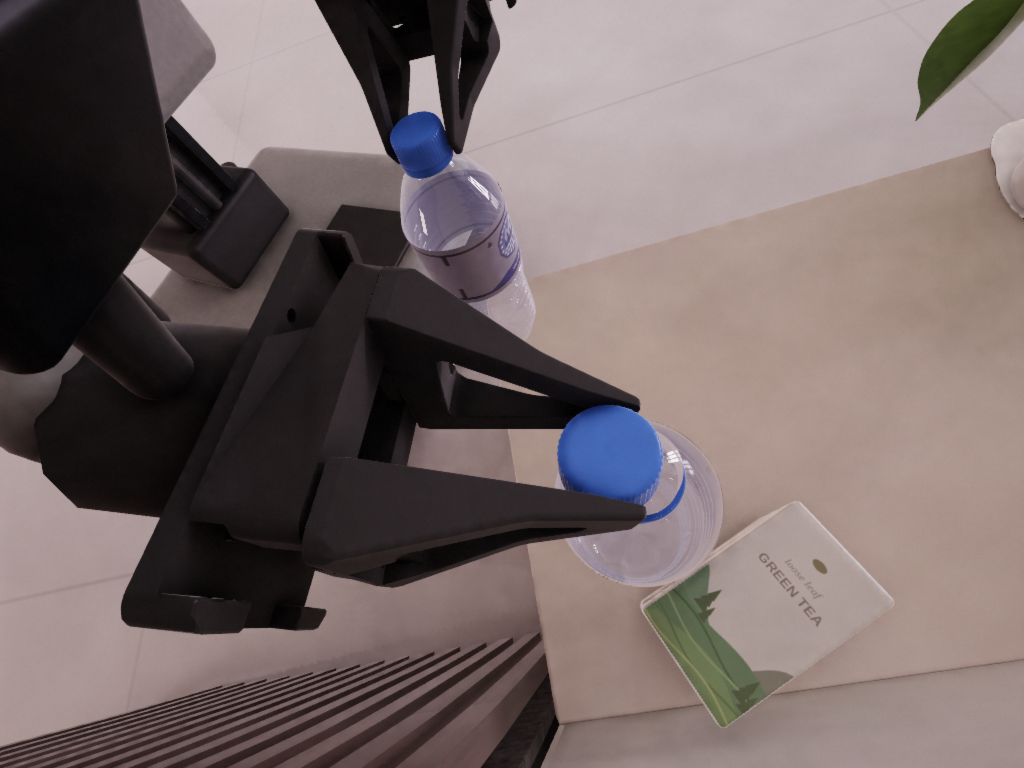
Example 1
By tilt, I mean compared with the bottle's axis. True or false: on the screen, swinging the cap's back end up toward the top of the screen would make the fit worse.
True
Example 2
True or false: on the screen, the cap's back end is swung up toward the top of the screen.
True
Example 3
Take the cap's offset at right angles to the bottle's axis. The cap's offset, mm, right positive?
-9 mm
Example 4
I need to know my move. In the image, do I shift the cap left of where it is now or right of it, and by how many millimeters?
Right of it, 9 mm
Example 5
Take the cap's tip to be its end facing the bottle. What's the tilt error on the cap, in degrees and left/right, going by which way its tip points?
3° left
